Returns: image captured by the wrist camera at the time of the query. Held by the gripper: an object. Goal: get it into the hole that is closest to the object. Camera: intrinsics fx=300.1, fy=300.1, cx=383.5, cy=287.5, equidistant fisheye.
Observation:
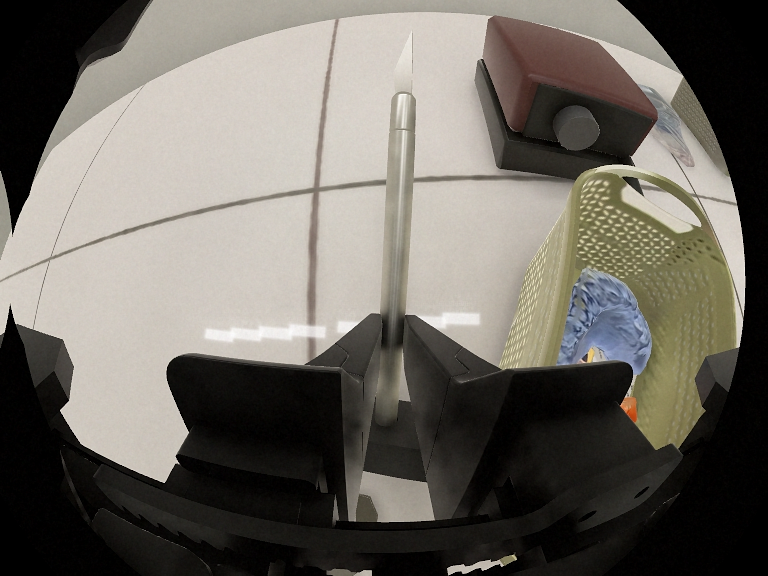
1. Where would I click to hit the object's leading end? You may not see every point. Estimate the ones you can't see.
(385, 421)
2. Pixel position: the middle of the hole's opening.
(386, 418)
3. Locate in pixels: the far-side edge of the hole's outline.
(386, 411)
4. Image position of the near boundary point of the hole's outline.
(385, 425)
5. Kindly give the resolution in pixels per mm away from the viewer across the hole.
1.3
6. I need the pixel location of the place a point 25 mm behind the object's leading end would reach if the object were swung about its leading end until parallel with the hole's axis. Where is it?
(389, 371)
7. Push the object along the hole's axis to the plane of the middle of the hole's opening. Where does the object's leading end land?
(385, 422)
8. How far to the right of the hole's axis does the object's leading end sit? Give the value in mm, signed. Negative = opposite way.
0
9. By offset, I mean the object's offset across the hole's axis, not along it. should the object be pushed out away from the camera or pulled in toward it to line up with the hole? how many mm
pushed out away from the camera, 3 mm
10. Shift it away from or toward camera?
Away
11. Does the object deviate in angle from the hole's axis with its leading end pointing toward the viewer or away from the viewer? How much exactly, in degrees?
1.2° away
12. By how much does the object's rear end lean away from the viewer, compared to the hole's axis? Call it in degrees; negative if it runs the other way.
-1.2
